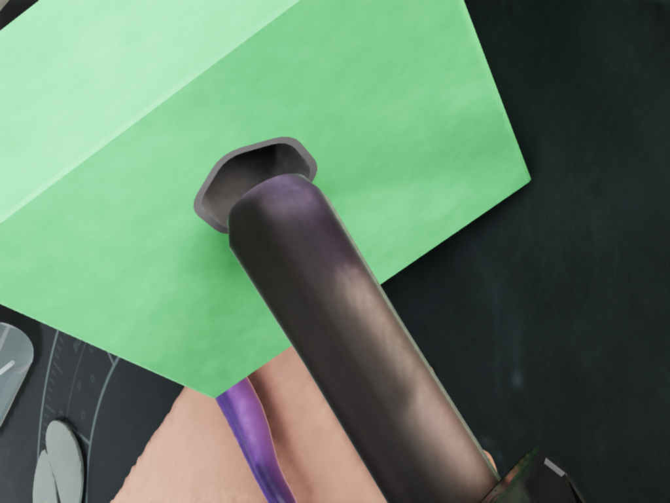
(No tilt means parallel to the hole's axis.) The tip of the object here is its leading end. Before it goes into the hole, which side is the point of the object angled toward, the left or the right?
It's angled toward the left.
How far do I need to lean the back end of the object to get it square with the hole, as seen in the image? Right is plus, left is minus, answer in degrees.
-2°
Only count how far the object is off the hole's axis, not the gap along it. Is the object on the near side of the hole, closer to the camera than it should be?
Yes
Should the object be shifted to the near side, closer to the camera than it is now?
No
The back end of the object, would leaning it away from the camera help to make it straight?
No
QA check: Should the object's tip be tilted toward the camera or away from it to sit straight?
The tip should be tilted 9° away from the camera.
